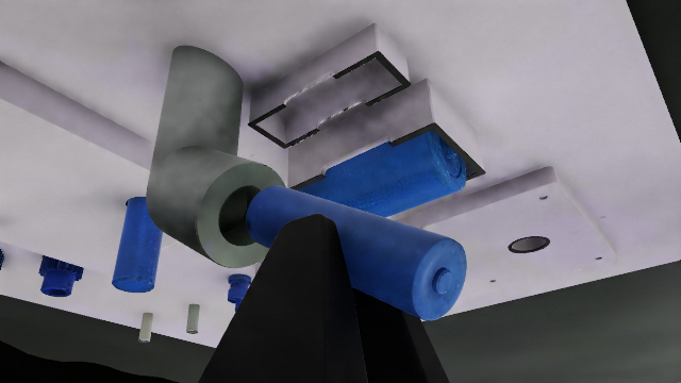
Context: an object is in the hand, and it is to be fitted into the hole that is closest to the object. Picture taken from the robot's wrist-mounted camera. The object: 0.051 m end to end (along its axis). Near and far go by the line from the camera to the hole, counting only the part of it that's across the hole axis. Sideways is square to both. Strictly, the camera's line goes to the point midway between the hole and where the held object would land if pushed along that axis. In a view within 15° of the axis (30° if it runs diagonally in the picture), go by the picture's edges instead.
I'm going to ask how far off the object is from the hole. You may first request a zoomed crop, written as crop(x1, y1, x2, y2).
crop(80, 43, 420, 383)
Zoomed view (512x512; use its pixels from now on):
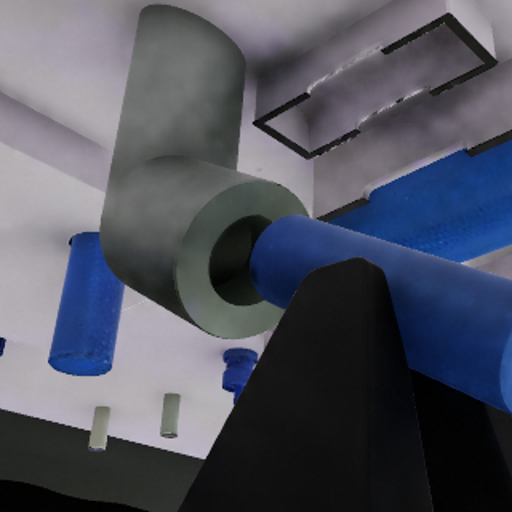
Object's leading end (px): (287, 259)
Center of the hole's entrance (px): (250, 261)
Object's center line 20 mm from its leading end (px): (369, 290)
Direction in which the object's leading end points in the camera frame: [-0.66, -0.18, 0.73]
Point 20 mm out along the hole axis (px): (323, 292)
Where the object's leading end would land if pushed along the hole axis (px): (247, 243)
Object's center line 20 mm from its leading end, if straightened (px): (371, 293)

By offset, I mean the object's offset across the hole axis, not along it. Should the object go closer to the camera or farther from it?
Farther
